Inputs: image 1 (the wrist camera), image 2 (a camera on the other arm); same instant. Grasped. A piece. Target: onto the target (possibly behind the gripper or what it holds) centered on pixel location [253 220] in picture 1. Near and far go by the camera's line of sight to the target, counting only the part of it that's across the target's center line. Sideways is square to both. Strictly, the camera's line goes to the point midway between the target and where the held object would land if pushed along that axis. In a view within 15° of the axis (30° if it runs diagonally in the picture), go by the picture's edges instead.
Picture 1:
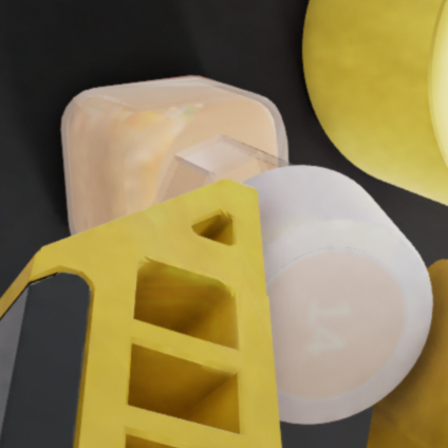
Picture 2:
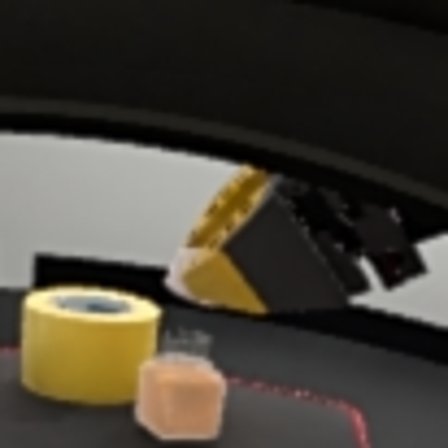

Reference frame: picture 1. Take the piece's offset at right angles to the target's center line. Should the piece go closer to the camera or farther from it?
Farther

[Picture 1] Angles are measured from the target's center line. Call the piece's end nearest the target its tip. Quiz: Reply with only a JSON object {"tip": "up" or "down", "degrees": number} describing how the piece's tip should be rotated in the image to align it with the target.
{"tip": "down", "degrees": 14}

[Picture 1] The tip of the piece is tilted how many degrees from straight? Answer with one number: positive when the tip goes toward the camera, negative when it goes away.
-6°

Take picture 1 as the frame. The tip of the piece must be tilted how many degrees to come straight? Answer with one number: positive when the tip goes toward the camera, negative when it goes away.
+6°
